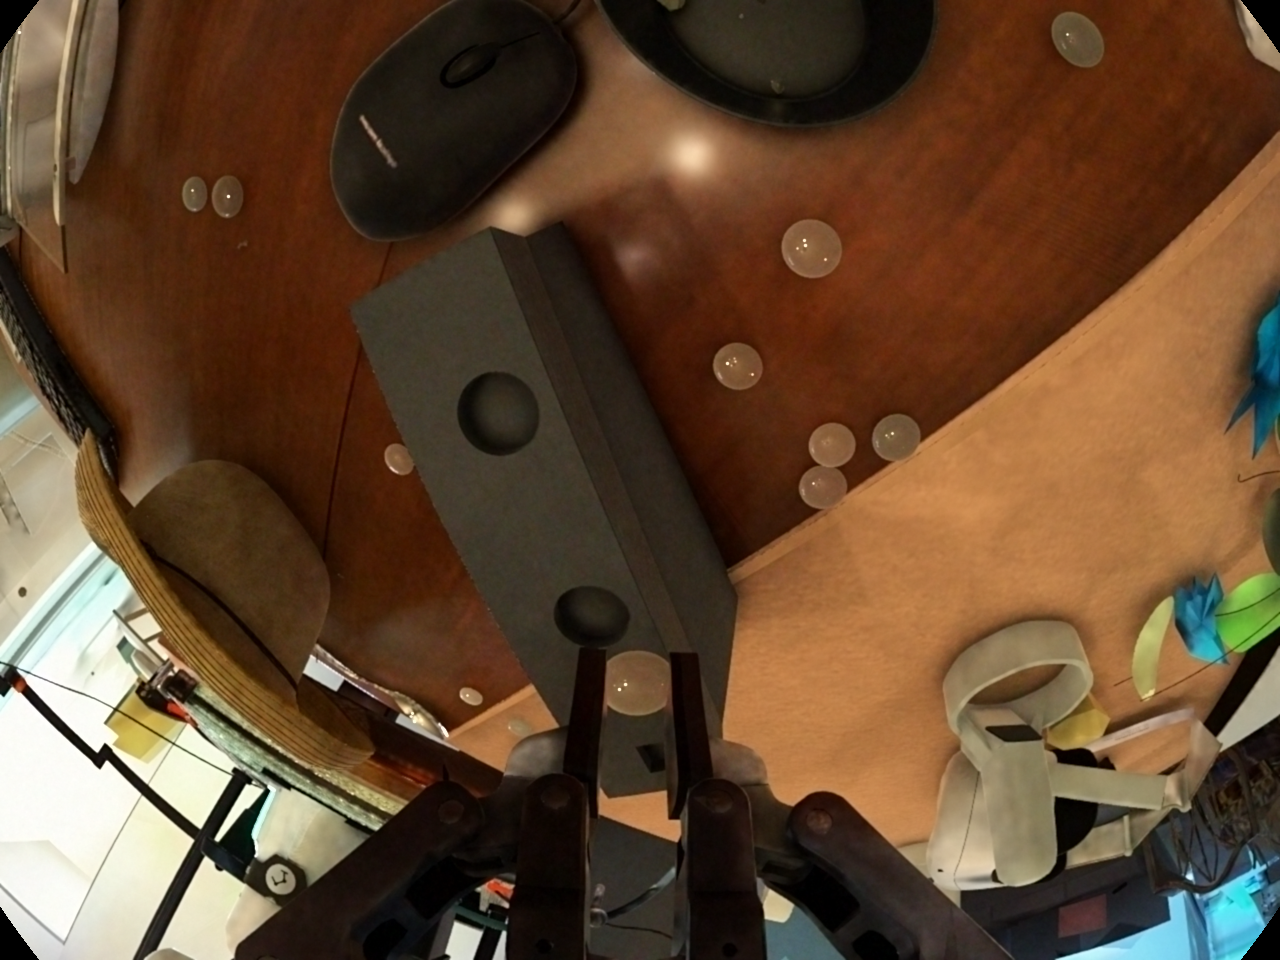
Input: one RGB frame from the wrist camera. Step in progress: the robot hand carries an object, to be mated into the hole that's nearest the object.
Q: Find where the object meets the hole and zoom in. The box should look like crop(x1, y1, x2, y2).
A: crop(470, 480, 800, 810)
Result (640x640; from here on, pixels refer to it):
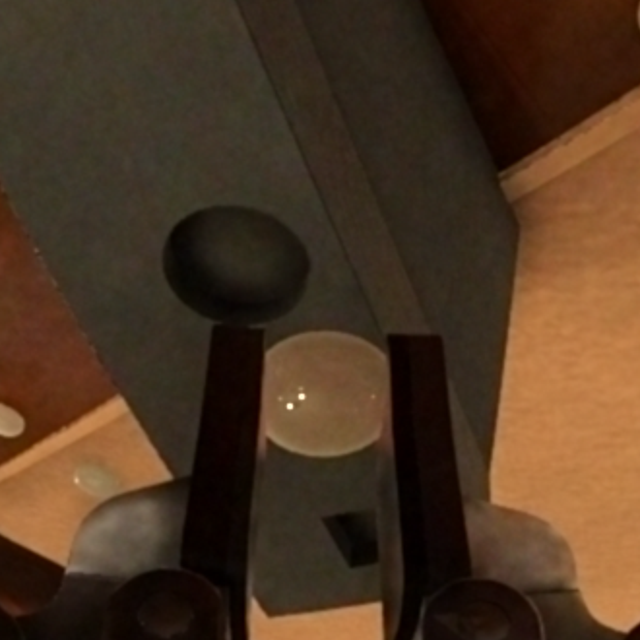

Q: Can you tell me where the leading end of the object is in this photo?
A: (324, 375)

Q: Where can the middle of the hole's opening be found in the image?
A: (235, 267)

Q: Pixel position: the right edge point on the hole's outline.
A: (309, 283)

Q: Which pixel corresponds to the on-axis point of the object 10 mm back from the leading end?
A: (322, 426)

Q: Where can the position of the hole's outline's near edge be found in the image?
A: (246, 205)

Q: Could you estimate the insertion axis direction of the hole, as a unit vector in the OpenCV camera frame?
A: [0.08, -0.34, 0.94]

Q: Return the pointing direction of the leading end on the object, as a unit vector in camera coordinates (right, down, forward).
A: [0.01, -0.35, 0.93]

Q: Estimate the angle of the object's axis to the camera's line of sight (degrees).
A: 42°

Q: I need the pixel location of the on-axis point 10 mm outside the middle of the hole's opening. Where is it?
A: (223, 307)

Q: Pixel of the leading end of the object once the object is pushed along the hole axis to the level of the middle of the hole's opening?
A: (336, 289)
